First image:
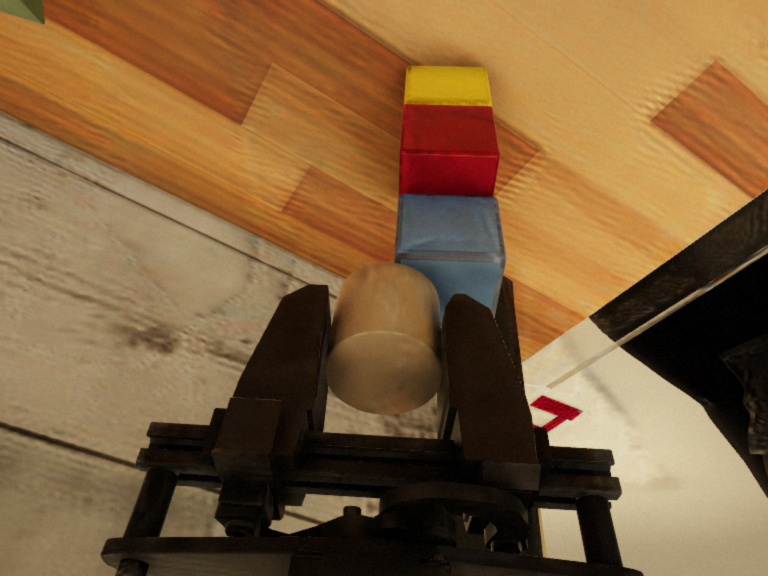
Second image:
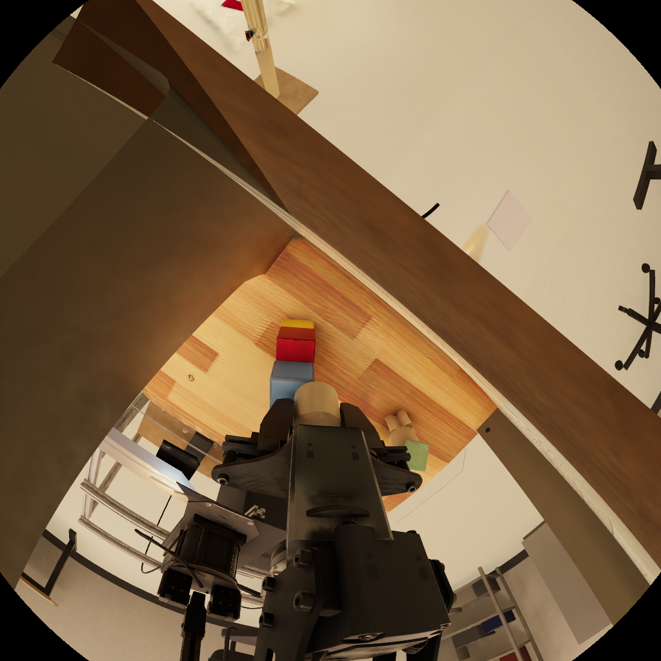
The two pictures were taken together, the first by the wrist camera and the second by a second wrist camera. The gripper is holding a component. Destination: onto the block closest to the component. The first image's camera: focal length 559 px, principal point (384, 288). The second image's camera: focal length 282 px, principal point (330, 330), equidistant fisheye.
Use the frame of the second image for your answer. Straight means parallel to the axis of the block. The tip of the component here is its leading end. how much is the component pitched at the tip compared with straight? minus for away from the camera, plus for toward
+8°
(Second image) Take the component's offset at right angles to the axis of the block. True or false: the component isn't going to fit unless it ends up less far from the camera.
False
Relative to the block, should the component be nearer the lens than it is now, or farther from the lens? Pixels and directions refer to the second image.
Farther
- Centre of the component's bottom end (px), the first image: (388, 303)
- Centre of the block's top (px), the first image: (446, 294)
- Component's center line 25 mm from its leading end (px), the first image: (383, 365)
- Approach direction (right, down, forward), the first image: [0.06, -0.70, 0.71]
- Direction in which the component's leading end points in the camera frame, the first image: [0.05, -0.60, 0.80]
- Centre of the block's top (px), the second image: (291, 397)
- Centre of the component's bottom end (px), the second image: (316, 398)
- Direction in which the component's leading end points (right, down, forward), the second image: [-0.06, -0.44, 0.90]
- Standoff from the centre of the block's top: 2 mm
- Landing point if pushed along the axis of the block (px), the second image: (316, 396)
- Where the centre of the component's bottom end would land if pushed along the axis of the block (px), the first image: (388, 297)
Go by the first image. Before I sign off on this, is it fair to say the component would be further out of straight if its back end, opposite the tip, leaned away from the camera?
No
